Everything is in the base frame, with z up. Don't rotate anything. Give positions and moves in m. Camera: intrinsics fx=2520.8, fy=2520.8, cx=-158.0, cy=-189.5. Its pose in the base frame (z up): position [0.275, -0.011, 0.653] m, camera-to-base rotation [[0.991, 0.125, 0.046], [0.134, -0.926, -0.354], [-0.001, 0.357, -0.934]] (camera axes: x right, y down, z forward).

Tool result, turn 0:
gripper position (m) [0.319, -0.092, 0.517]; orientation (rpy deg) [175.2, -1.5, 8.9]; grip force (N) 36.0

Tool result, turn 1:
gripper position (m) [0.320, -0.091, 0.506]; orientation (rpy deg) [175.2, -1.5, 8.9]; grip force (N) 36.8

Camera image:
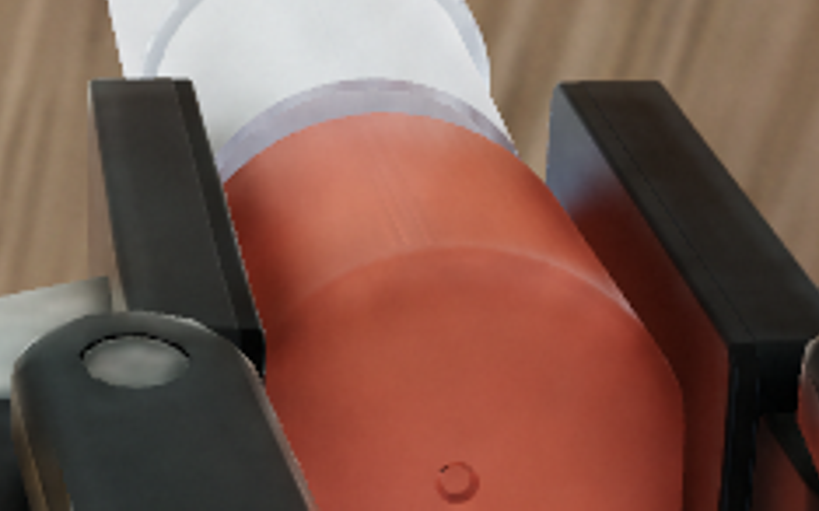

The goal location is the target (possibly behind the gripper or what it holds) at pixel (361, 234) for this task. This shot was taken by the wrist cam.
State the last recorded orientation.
[175.2, -1.5, 8.9]
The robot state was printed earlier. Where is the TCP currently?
[0.320, -0.091, 0.506]
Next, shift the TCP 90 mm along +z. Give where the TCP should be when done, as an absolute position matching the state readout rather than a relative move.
[0.320, -0.091, 0.596]
